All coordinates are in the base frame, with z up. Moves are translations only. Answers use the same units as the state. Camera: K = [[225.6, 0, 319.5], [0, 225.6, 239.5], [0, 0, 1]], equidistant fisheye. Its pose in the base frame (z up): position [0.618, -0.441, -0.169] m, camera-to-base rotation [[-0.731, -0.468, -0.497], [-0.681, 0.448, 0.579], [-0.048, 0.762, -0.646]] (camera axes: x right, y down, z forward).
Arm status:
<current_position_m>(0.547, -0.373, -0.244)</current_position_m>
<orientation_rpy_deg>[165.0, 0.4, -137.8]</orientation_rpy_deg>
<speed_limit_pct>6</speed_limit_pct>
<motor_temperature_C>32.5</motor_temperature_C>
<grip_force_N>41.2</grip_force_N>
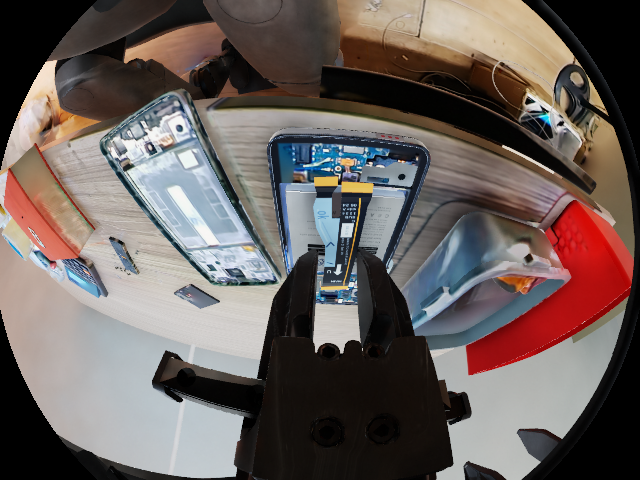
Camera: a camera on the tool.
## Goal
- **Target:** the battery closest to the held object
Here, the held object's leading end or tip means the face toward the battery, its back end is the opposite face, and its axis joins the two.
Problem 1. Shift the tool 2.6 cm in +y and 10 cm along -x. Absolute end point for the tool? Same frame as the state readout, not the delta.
(0.447, -0.347, -0.244)
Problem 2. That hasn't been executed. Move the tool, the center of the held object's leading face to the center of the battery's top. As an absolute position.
(0.544, -0.370, -0.254)
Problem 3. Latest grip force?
41.2 N
